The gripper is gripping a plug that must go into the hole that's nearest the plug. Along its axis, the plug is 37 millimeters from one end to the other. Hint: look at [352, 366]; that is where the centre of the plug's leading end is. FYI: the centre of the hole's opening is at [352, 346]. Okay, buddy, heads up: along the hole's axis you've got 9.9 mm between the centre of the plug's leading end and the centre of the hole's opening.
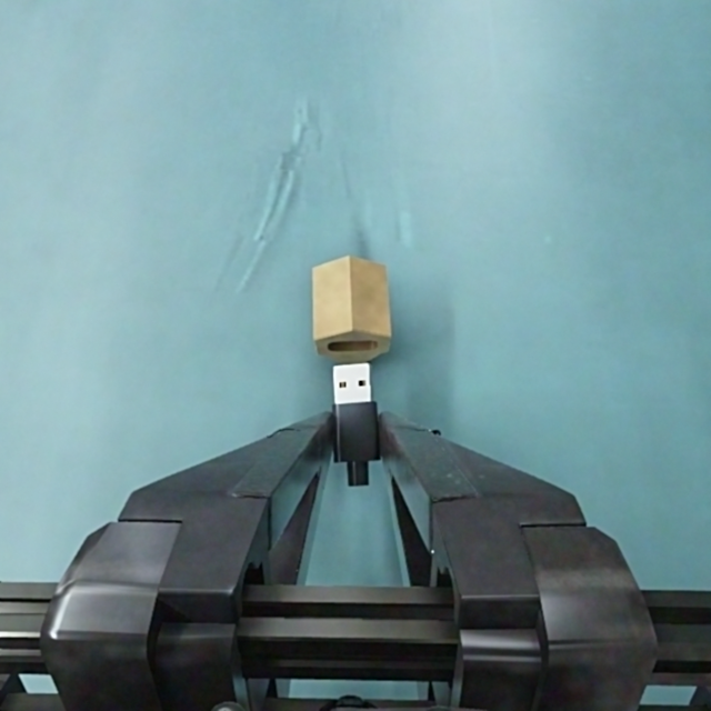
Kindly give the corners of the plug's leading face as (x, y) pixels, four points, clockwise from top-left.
[332, 366], [370, 363], [372, 366], [335, 369]
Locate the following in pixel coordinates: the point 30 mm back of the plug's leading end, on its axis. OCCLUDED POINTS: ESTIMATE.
[357, 462]
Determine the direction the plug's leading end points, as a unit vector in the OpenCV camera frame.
[-0.05, -0.97, 0.24]
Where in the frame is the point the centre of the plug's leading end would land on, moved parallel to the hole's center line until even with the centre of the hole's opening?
[351, 337]
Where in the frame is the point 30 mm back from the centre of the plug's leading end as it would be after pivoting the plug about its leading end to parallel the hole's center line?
[356, 461]
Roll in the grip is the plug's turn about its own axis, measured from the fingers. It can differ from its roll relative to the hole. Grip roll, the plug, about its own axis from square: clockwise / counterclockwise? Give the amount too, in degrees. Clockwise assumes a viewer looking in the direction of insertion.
Counterclockwise, 9 deg
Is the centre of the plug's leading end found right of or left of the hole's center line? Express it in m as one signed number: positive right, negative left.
0.000
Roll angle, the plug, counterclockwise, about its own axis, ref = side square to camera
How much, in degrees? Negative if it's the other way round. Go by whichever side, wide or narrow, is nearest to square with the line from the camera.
10
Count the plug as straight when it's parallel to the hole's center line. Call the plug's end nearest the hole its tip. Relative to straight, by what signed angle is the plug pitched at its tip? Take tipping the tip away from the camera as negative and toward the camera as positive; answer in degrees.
+5°
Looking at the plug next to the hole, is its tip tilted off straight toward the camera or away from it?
Its tip is tilted off toward the camera.
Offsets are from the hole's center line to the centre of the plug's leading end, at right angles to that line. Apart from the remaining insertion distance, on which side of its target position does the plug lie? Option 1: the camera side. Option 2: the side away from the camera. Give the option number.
1
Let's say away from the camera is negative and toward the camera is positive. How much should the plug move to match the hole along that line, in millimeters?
-8 mm
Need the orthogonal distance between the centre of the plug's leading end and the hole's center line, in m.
0.008 m
